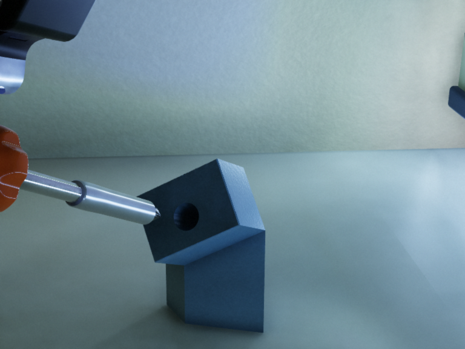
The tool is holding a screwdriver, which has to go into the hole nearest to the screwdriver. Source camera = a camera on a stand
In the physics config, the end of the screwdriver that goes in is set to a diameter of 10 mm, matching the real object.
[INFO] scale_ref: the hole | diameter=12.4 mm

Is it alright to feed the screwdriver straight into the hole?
Not yet. Tilt the screwdriver's rear end 2° down in the image and 4° closer to the camera, pivoting on its leading end. Shift the screwdriver 2 mm up in the image. Then slide it straight in.
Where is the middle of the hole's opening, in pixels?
[186, 216]
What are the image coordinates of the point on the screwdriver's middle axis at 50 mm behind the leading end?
[90, 197]
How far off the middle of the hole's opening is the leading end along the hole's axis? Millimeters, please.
22 mm
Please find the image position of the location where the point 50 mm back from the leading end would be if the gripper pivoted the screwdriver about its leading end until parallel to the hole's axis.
[96, 204]
